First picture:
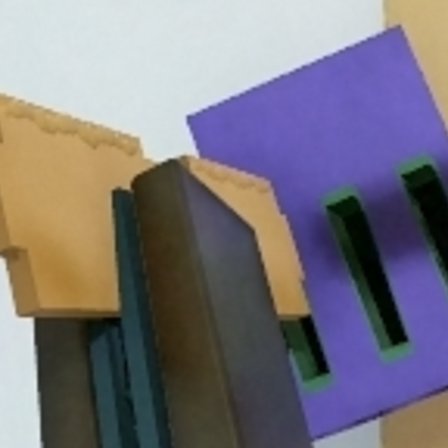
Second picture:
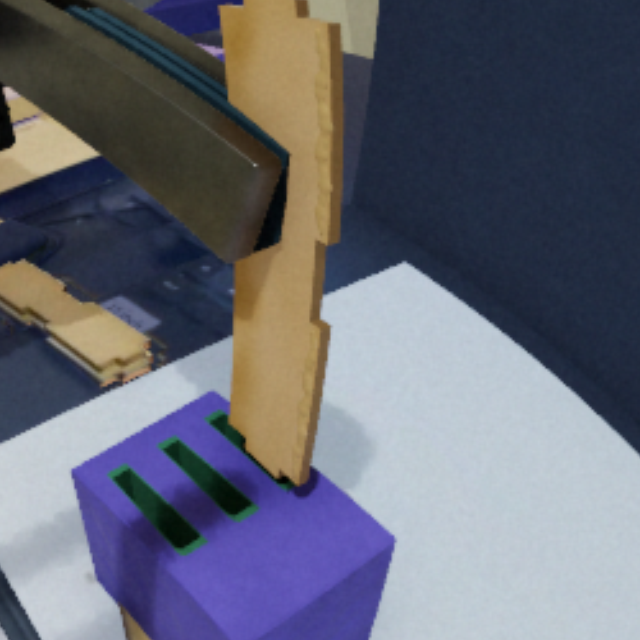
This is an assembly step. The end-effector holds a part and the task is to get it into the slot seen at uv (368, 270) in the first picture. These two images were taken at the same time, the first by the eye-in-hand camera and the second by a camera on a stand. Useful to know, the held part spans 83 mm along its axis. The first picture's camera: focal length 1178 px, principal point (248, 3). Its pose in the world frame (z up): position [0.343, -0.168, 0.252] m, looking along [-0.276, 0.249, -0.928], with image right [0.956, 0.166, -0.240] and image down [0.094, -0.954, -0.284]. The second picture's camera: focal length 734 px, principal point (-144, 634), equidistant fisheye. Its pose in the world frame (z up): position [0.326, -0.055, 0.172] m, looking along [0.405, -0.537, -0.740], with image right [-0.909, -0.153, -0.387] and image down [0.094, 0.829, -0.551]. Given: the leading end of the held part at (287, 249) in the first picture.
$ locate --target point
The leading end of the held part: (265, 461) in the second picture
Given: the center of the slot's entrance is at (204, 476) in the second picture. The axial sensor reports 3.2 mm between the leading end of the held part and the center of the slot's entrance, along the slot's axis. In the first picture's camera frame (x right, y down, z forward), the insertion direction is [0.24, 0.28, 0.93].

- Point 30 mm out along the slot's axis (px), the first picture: (334, 254)
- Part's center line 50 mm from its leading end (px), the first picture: (147, 225)
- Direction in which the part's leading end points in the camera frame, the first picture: [0.35, 0.24, 0.90]
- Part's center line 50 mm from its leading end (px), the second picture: (283, 210)
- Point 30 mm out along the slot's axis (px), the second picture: (192, 349)
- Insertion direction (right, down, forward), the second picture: [0.39, 0.55, 0.74]
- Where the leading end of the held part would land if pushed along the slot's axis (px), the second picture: (265, 473)
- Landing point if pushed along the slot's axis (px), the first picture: (292, 251)

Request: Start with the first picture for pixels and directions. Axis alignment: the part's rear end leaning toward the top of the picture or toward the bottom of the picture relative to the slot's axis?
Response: Down

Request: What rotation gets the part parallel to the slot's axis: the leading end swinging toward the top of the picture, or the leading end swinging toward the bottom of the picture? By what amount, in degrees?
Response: Down, 1.7°

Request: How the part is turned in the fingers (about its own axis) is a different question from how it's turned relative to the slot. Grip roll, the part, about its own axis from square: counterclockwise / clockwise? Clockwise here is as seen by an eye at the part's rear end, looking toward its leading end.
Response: Clockwise

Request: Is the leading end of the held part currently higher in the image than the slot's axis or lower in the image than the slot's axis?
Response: Higher

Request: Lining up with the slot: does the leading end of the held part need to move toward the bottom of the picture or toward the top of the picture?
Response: Down

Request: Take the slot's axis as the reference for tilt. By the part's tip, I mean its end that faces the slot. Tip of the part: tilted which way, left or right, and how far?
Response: 6.8° to the right
